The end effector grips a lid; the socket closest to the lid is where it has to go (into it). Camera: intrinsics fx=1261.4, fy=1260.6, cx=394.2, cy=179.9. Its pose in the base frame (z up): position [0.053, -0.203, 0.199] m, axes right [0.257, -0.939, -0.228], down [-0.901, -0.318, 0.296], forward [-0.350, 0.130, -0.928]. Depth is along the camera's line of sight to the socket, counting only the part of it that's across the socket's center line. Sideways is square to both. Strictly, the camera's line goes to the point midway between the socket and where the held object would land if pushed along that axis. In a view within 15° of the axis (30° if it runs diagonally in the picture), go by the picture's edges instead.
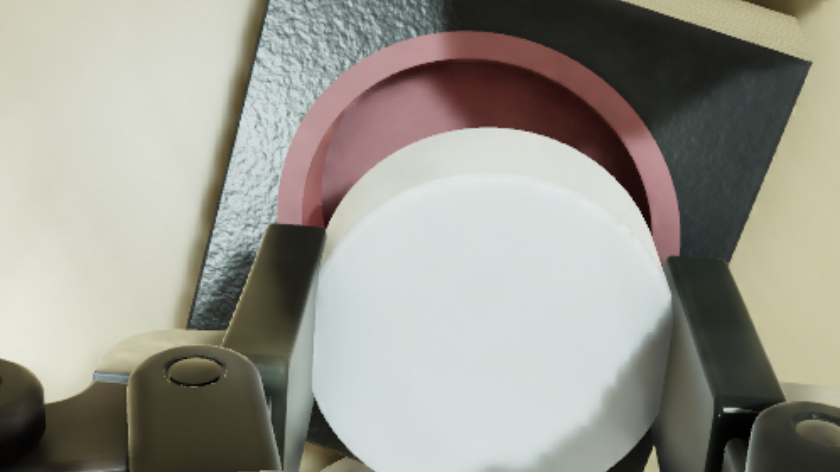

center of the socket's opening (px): (471, 232)
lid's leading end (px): (485, 289)
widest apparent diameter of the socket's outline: 355 px
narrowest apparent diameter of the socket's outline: 327 px
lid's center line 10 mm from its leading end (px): (487, 324)
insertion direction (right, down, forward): [0.23, -0.30, 0.93]
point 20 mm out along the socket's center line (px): (444, 285)
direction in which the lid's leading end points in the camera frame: [0.05, -0.35, 0.94]
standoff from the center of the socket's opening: 16 mm
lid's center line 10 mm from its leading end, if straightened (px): (472, 320)
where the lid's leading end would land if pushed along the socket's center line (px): (504, 247)
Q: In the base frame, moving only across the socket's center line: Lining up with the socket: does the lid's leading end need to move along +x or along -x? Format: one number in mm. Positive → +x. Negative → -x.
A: 0
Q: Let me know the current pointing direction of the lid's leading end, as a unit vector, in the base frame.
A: [0.00, 0.19, -0.98]
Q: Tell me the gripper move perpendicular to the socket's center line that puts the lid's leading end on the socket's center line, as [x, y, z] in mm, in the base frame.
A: [0.5, 5.0, 0.0]
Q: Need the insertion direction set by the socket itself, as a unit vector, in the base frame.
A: [0.00, 0.00, -1.00]
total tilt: 11°
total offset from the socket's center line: 5 mm
